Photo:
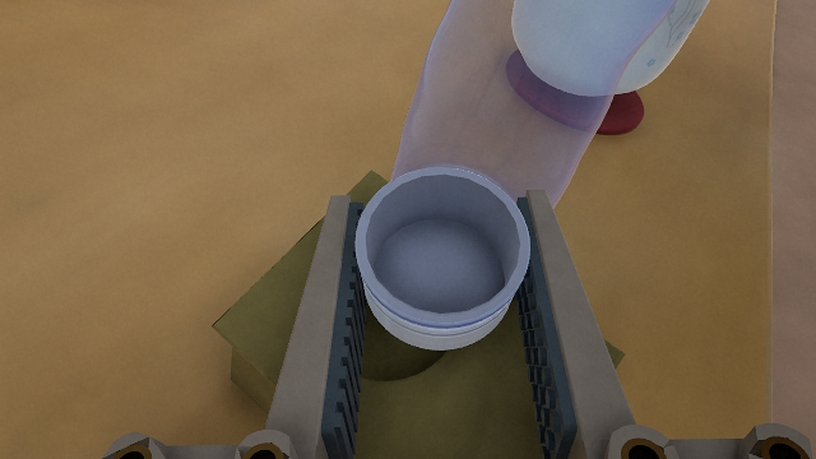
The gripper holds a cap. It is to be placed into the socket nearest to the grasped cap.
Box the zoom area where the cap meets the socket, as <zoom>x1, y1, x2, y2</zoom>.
<zoom>160, 39, 580, 459</zoom>
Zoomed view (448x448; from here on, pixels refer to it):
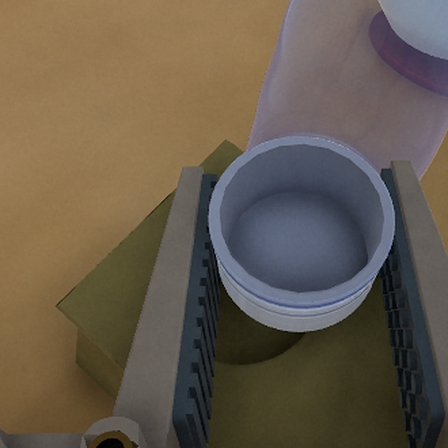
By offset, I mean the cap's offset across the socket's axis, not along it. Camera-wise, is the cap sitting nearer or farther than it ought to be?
farther
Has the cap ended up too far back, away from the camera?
Yes
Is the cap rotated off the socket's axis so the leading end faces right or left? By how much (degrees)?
right, 0.6°
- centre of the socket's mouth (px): (241, 282)
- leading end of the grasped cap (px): (296, 257)
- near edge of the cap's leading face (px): (295, 333)
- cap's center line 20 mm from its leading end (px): (301, 215)
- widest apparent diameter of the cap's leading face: 155 px
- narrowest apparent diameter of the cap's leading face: 144 px
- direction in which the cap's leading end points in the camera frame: [0.00, 0.46, 0.89]
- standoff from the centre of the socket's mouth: 12.7 mm
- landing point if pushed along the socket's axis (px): (293, 277)
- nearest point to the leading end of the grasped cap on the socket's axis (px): (239, 262)
